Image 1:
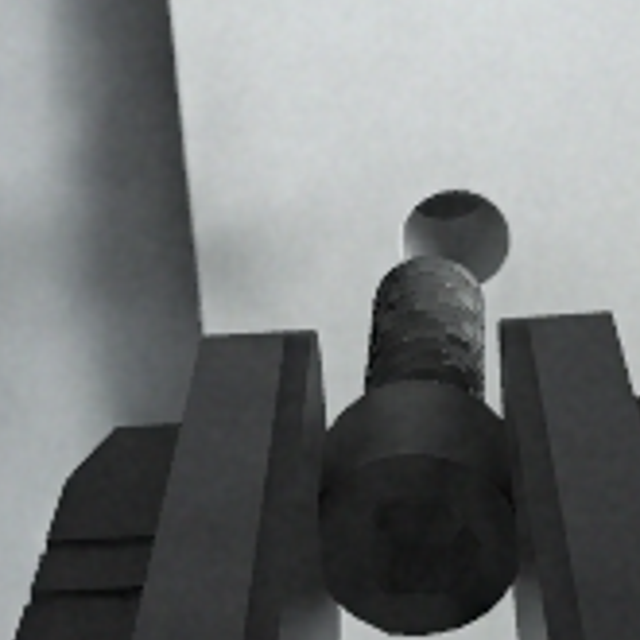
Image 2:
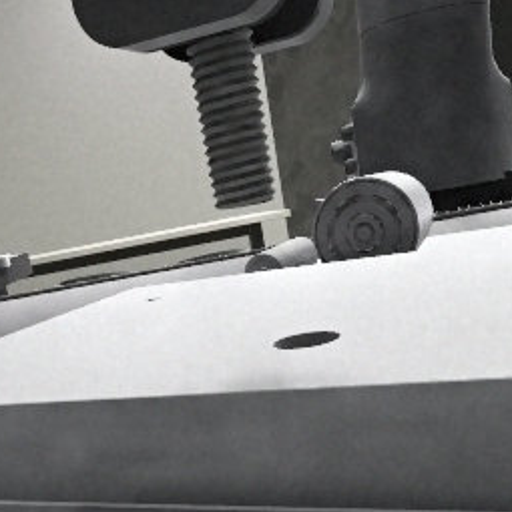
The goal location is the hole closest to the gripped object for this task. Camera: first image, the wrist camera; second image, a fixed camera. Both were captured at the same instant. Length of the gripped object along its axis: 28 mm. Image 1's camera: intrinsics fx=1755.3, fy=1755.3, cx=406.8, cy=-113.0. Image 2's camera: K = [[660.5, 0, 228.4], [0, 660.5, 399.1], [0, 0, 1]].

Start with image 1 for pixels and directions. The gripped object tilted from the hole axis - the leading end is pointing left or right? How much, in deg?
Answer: 4° right
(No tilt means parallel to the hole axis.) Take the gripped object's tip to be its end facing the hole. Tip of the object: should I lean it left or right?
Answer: Left.
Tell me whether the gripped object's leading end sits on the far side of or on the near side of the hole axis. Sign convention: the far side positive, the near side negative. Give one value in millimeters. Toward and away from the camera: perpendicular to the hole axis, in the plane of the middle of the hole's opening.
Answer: -4.5
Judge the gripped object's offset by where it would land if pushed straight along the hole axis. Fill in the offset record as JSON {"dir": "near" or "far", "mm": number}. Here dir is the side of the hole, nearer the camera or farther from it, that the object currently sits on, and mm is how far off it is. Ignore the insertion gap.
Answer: {"dir": "near", "mm": 4.5}
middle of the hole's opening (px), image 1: (454, 241)
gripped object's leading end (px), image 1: (428, 303)
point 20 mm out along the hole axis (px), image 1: (471, 365)
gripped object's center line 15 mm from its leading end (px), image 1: (422, 420)
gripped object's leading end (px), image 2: (246, 203)
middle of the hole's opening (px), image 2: (306, 339)
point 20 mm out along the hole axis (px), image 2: (284, 184)
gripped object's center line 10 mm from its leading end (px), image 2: (231, 118)
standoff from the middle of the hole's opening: 18.5 mm
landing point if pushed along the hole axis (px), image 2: (268, 347)
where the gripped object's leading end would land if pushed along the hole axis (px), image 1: (418, 195)
